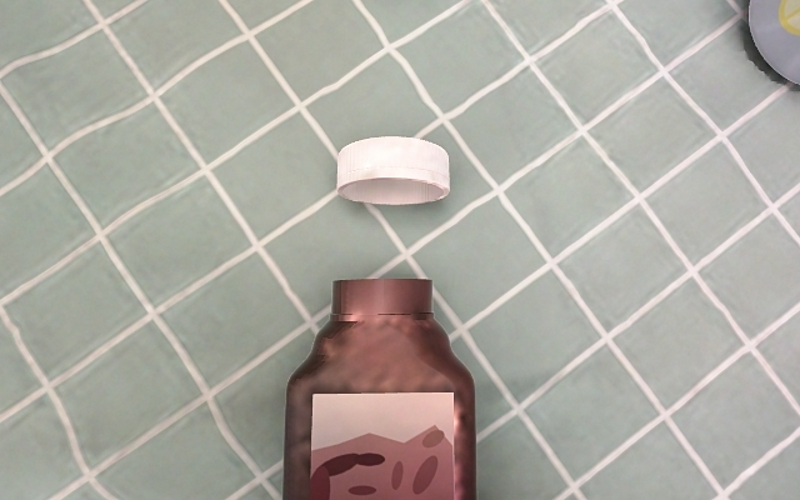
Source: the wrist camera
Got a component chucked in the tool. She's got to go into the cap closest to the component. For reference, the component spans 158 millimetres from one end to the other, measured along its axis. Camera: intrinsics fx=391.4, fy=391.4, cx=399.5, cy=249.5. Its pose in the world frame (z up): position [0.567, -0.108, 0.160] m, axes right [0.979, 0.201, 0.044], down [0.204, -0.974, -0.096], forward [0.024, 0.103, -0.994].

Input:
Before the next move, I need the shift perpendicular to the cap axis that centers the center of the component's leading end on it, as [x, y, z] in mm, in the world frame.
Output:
[3.5, 0.7, 2.3]

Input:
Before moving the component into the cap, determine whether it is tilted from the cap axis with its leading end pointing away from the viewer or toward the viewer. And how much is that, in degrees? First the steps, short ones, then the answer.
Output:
Leading end at (382, 280)
50 mm back along its center line: (382, 424)
If it were straight, that would be at (381, 423)
The difference has a component of 1.0 px toward the viewer
At about 0.99 px/mm, that's 1.0 / 0.99 = 1.0 mm
Its rear end leans asin(1.0 / 50) = 1° that way, so its leading end points away from the viewer
So: Away, 1°

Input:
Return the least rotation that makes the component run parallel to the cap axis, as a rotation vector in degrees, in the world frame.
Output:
[1, 0, -1]

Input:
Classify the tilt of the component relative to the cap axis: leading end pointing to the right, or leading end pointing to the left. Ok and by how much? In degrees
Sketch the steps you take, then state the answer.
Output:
Leading end at (382, 280)
50 mm back along its center line: (382, 424)
If it were straight, that would be at (381, 423)
The difference has a component of 1.8 px to the right
At about 2.87 px/mm, that's 1.8 / 2.87 = 0.6 mm
Its rear end leans asin(0.6 / 50) = 1° that way, so its leading end points to the left
So: Left, 1°

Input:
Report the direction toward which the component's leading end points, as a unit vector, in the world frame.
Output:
[-0.21, 0.98, -0.02]

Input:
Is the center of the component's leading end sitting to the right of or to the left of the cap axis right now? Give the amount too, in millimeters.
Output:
Left, 3.6 mm

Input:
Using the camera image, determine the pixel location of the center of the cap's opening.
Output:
(393, 193)

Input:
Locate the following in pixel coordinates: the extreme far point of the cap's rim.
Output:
(392, 204)

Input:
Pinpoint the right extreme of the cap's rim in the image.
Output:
(443, 193)

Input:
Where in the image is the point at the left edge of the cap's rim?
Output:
(342, 192)

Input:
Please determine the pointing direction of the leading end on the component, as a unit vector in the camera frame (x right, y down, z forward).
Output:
[-0.01, -0.99, 0.12]

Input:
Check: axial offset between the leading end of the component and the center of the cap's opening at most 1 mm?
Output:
No

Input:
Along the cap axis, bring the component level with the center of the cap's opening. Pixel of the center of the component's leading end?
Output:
(383, 194)
